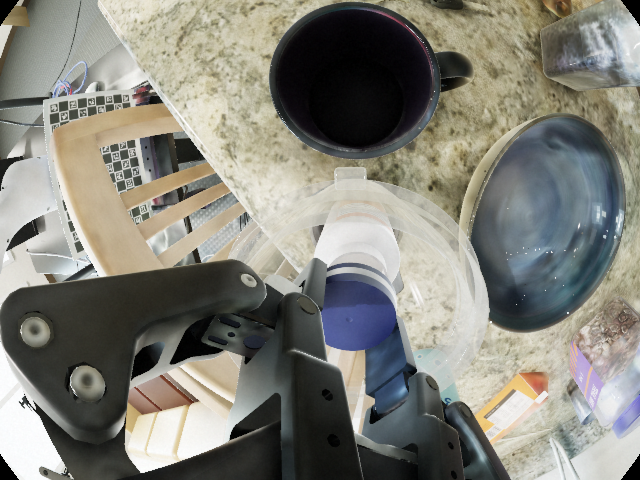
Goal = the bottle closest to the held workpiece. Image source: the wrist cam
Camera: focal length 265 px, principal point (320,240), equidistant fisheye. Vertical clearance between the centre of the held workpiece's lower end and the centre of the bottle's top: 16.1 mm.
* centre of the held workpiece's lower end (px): (351,300)
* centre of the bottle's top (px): (356,280)
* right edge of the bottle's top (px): (388,281)
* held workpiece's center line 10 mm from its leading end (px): (350,314)
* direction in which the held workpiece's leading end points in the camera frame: [0.18, -0.40, 0.90]
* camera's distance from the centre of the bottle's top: 13.4 cm
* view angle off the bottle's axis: 30.0°
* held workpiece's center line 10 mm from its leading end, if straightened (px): (351,313)
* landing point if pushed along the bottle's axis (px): (353,282)
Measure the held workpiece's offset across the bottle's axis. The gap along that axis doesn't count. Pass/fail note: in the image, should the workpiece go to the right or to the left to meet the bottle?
To the right
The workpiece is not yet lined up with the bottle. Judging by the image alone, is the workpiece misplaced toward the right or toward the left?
Toward the left
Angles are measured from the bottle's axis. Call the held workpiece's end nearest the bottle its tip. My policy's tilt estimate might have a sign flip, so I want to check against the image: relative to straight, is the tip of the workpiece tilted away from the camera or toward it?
The tip is tilted toward the camera.
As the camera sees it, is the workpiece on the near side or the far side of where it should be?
the far side
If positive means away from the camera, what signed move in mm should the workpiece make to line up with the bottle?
-1 mm
